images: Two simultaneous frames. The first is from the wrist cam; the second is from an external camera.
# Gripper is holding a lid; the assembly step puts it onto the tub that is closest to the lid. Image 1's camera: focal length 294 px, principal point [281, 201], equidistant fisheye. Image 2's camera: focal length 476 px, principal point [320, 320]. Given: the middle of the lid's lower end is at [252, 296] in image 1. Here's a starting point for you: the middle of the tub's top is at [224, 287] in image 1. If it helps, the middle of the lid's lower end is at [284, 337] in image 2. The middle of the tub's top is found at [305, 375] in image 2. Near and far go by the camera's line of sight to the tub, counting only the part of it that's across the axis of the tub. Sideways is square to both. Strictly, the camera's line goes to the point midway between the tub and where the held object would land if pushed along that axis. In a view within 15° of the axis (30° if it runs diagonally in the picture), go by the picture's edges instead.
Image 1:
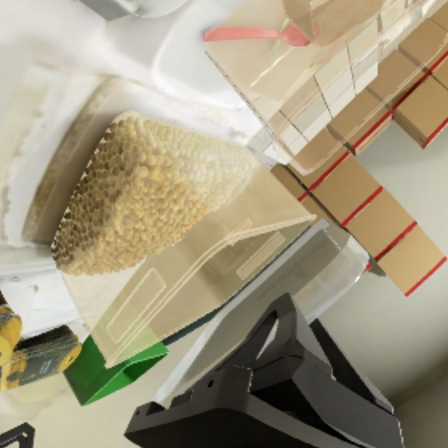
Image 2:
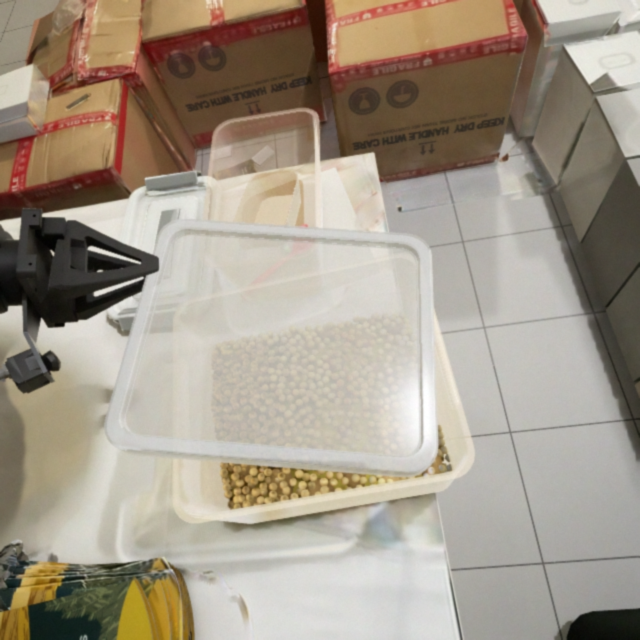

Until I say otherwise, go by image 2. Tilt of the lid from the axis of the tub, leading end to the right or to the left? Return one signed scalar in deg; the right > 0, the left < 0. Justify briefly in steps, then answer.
Leading end at [284, 337]
10 mm back along its center line: [283, 333]
If it were straight, that would be at [281, 333]
The difference has a component of 1.9 px to the right
At about 1.15 px/mm, that's 1.9 / 1.15 = 1.7 mm
Its tail end leans asin(1.7 / 10) = 10° that way, so its leading end points to the left
Answer: -10

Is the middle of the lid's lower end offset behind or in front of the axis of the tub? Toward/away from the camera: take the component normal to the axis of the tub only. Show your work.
Image 2: leading end at [284, 337], tub at [305, 375]
Image 1: leading end at [252, 296], tub at [224, 287]
Let g be the gap along the axis, d the offset away from image 2's camera, and s the offset to the right in image 2
s ≈ 1.3 mm
In image 2 it looks 38.3 mm out along the axis: 0.39 g + 0.92 d = 38.3
In image 1 it looks 25.3 mm out along the axis: 0.99 g - 0.11 d + 0.07 s = 25.3
Solving: g = 28.7 mm, d = 29.4 mm
Answer: Behind

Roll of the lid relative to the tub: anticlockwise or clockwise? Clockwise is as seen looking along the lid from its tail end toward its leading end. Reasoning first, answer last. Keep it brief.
Across its leading end, its midline runs from [140, 327] to [430, 348]
Matched to the tub, that would run from [135, 356] to [426, 320]
So it's rolled about 13° clockwise
Answer: Clockwise
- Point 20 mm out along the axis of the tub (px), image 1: [235, 301]
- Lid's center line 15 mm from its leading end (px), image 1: [262, 306]
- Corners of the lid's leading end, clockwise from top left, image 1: [216, 314], [322, 216], [356, 238], [132, 420]
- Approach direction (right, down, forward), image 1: [-0.65, -0.73, 0.23]
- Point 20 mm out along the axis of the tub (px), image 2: [300, 368]
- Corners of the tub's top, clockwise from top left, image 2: [172, 301], [417, 247], [482, 474], [172, 527]
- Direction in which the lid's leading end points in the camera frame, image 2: [-0.01, 0.45, 0.89]
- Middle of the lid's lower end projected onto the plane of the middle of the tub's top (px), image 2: [291, 350]
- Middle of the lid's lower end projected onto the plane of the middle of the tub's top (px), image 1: [234, 274]
